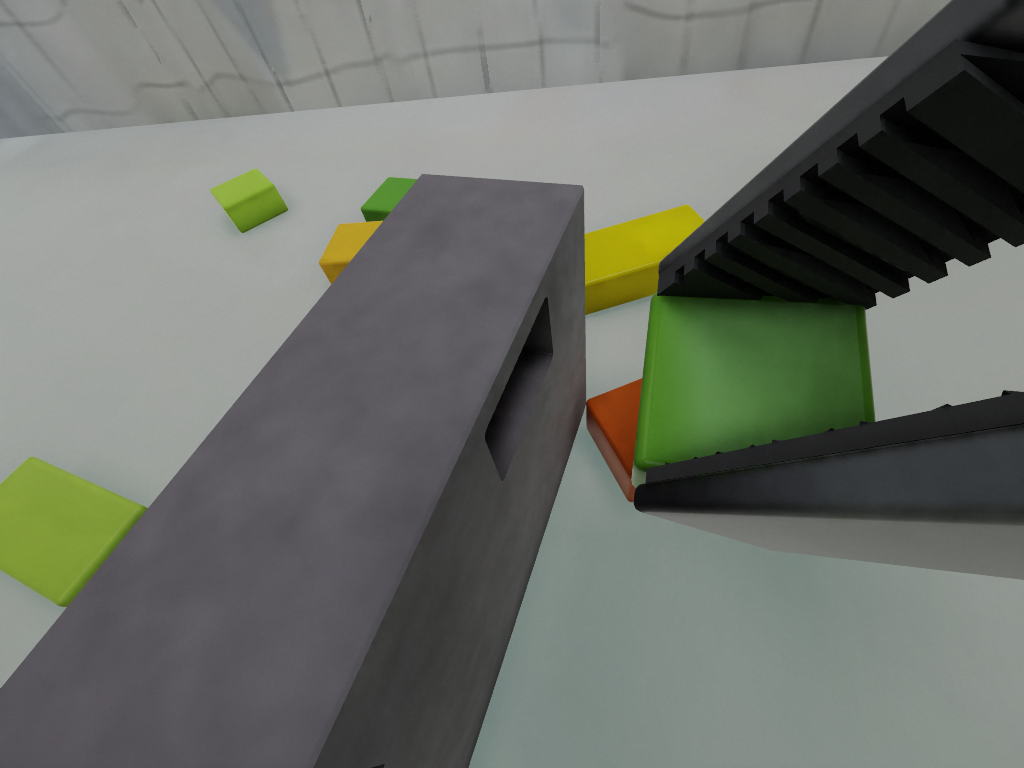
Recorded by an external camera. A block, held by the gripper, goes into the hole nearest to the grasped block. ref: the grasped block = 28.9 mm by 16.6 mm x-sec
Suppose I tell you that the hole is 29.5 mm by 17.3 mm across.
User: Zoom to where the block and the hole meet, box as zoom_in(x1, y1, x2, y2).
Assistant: zoom_in(350, 100, 950, 700)
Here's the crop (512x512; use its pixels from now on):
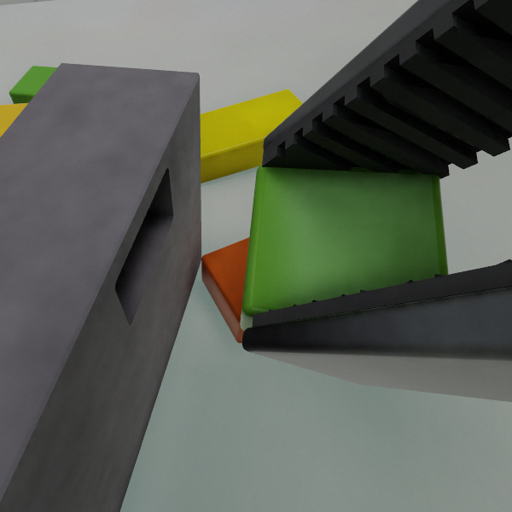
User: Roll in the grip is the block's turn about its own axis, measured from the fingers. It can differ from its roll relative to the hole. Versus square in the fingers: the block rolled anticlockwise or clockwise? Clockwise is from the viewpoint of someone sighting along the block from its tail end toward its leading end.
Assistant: Anticlockwise
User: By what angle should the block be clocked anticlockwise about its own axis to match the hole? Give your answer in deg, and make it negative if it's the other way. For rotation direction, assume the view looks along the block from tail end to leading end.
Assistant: -13
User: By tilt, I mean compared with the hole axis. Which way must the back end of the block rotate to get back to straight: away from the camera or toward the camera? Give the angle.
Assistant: Toward the camera, 2°
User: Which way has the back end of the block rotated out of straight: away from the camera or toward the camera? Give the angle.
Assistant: Away from the camera, 2°
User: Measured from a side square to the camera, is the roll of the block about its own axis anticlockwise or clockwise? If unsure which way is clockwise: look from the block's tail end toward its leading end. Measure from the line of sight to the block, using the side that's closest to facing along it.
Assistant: Clockwise
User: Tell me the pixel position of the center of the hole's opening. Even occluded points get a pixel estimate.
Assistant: (149, 245)
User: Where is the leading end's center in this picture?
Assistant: (248, 248)
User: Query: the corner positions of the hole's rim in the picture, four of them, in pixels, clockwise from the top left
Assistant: (168, 164), (173, 217), (130, 327), (113, 286)
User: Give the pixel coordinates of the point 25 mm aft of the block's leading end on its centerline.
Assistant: (398, 264)
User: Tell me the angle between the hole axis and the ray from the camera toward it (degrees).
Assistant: 74°
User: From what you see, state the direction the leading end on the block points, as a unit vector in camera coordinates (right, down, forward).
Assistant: [-0.96, -0.10, 0.28]
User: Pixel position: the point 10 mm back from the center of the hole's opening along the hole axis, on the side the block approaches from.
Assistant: (197, 256)
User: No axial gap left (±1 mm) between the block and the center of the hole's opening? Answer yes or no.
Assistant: No
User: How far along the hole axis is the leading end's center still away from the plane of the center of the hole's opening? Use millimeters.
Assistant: 19.1 mm
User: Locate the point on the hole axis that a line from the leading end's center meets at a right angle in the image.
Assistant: (243, 267)
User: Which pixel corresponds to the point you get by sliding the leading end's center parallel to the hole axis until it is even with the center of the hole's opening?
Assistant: (153, 229)
